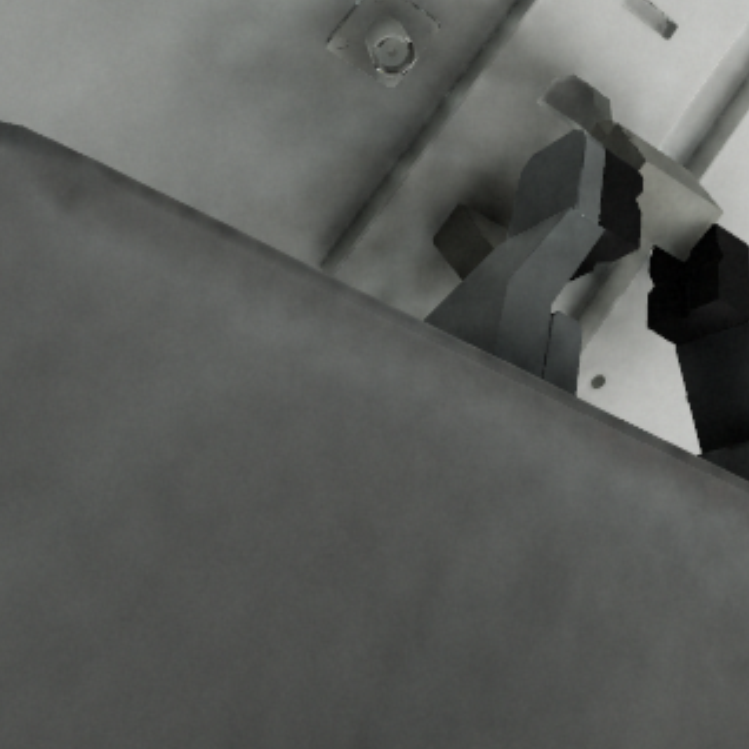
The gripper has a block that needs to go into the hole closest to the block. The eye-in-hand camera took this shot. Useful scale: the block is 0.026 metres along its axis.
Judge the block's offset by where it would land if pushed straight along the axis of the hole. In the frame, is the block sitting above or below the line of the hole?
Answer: Below

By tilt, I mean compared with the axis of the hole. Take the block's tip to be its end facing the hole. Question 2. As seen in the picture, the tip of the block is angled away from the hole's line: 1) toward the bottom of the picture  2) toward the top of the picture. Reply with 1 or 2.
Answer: 2

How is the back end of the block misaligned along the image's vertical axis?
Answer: Tilted down

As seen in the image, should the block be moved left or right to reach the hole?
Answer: Left

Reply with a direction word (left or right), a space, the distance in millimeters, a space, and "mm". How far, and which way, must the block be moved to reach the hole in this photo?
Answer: left 3.4 mm

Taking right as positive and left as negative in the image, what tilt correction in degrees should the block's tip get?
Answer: -4.3°
